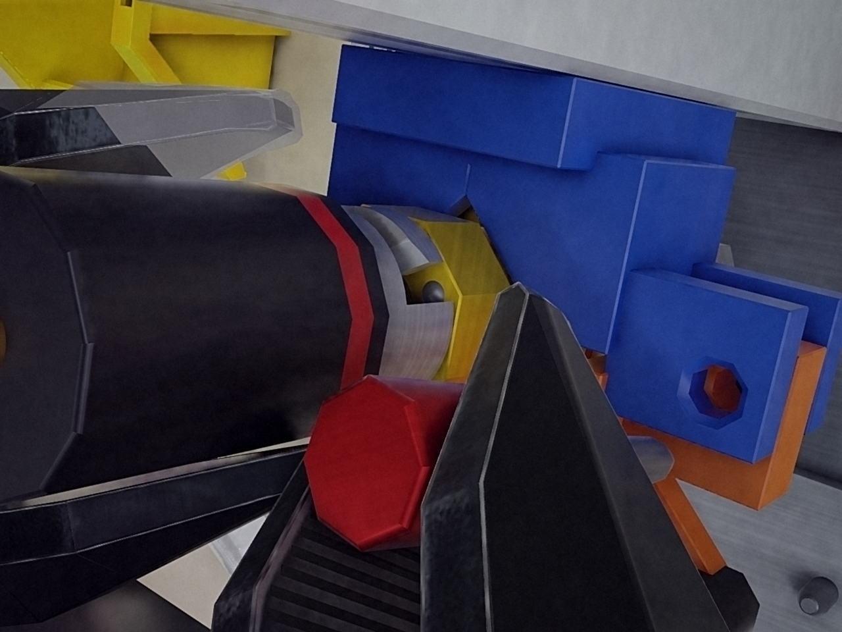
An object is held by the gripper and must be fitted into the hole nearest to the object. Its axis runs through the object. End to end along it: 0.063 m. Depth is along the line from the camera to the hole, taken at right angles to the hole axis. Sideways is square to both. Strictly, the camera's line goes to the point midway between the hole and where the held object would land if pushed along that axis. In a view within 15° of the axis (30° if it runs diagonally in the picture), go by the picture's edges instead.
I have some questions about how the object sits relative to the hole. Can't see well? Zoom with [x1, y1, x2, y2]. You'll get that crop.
[560, 290, 820, 550]
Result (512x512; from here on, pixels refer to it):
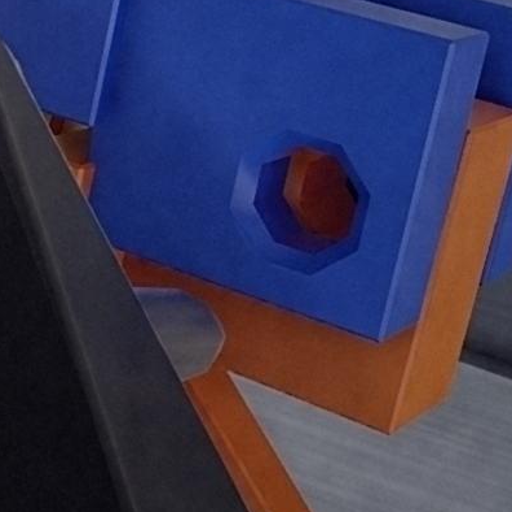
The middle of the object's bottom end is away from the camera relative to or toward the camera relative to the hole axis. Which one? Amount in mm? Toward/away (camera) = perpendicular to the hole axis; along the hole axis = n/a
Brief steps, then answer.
Leading end at (208, 335), hole at (298, 202)
Gap along the axis ≈ 6.1 mm
Pushed straight in, it lands at (243, 319)
Its miss has a component of 99.0 px away from the camera
Scale that way ≈ 12.81 px/mm
Offset = 99.0 / 12.81 = 7.7 mm
So: 7.7 mm away
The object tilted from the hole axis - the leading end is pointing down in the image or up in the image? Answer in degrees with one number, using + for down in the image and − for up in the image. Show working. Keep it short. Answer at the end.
Leading end at (208, 335)
10 mm back along its center line: (142, 336)
If it were straight, that would be at (145, 365)
The difference has a component of 28.0 px up in the image
At about 15.36 px/mm, that's 28.0 / 15.36 = 1.8 mm
Its back end leans asin(1.8 / 10) = 10° that way, so its leading end points down in the image
So: +10
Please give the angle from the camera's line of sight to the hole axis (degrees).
24
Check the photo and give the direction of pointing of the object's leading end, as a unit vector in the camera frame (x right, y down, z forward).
[0.63, 0.11, 0.77]
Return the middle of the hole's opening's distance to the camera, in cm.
14.9 cm
